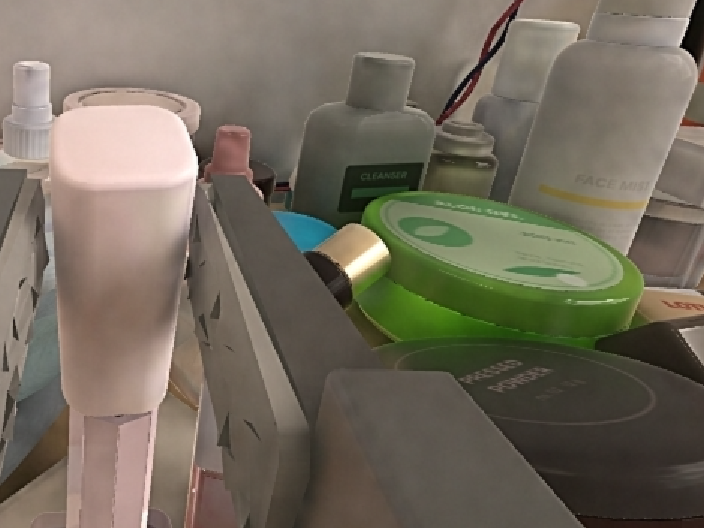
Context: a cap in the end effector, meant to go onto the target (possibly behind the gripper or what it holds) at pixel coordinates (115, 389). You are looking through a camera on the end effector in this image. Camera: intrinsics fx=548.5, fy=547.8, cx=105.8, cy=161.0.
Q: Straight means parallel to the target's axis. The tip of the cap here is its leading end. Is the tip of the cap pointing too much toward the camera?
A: No
